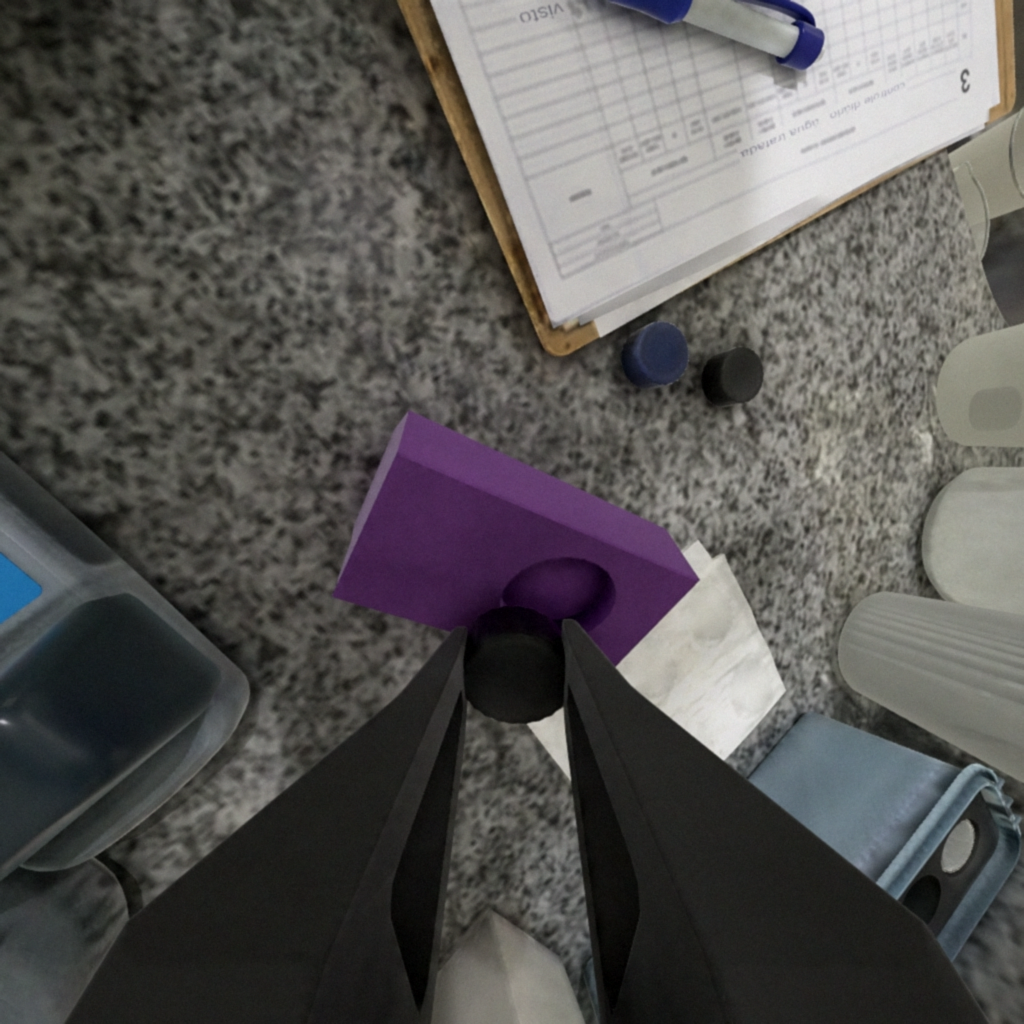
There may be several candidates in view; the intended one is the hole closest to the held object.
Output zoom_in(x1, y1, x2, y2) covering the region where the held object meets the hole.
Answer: zoom_in(360, 400, 690, 730)
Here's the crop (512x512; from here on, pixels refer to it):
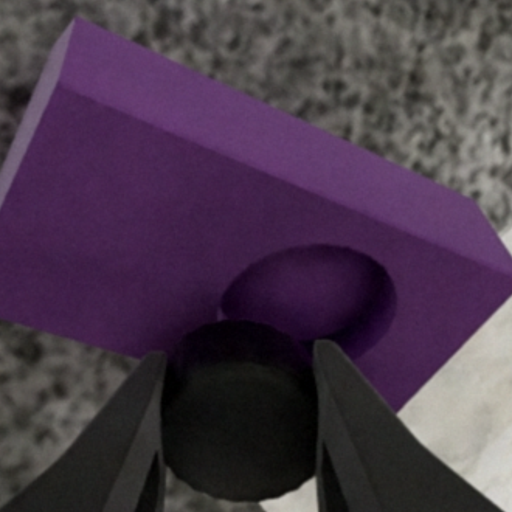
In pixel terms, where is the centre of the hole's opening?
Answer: (308, 313)
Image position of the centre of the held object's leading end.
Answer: (239, 384)
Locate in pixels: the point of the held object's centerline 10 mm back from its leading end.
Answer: (239, 425)
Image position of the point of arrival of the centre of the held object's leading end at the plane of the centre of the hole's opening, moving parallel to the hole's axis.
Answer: (234, 349)
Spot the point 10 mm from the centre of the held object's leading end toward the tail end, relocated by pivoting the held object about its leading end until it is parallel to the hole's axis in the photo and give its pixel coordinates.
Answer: (245, 436)
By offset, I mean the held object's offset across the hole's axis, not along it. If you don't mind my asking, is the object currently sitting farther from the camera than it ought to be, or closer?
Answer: farther
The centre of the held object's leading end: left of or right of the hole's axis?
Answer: left
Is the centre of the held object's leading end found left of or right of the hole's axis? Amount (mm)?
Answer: 14 mm left
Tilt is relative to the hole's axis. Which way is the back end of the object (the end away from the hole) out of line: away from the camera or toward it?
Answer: Toward it
